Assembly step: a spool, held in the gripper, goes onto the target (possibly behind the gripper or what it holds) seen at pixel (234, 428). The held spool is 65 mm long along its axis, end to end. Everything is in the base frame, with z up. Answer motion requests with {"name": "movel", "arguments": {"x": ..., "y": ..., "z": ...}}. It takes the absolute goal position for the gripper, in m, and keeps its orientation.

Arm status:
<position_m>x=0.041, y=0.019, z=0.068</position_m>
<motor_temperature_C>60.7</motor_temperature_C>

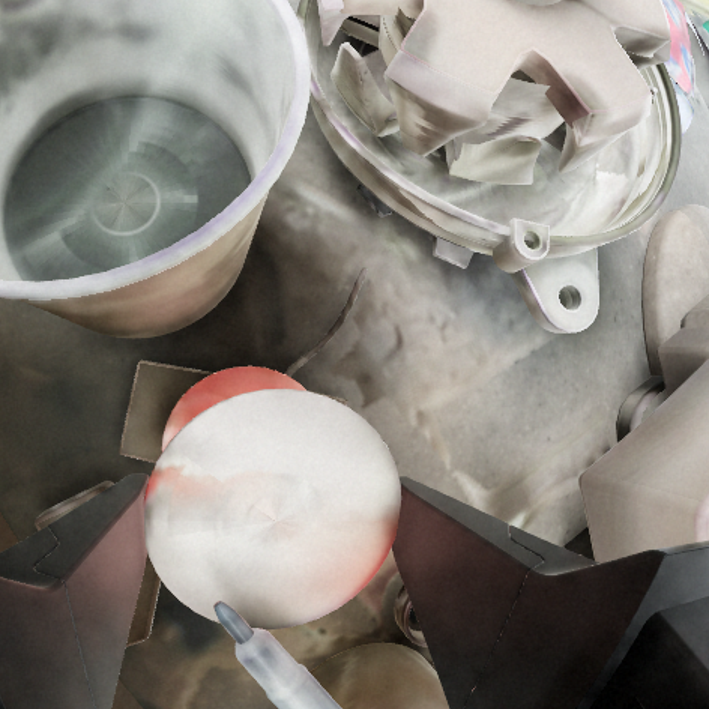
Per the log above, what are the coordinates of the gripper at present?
x=0.041, y=0.019, z=0.068

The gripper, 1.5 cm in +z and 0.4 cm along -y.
{"name": "movel", "arguments": {"x": 0.041, "y": 0.015, "z": 0.083}}
